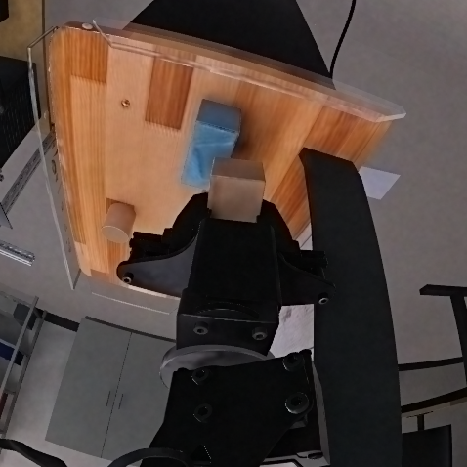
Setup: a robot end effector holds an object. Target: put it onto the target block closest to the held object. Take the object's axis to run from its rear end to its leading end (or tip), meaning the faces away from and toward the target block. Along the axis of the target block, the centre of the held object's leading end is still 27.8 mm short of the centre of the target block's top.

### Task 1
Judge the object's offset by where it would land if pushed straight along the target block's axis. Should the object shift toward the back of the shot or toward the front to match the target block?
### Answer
Toward the front
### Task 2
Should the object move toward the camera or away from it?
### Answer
toward
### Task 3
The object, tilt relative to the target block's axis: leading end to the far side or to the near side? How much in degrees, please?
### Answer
Far side, 21.9°
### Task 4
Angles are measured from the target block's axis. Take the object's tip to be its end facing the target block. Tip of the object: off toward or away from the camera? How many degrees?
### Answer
Away, 21.9°
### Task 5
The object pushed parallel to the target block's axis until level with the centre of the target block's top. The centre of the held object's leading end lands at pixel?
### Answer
[235, 172]
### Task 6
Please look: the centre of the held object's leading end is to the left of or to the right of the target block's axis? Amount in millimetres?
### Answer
Right, 21 mm
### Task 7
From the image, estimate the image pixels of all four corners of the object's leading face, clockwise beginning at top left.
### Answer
[214, 155], [262, 161], [248, 244], [205, 239]
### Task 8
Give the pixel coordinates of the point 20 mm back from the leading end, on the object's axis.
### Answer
[231, 219]
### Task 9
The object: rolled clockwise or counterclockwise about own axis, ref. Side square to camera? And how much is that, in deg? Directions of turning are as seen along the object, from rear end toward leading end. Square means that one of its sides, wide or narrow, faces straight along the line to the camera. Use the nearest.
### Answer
Clockwise, 3.8°
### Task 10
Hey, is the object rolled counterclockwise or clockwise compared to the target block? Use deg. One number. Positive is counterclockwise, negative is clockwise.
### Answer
11.0
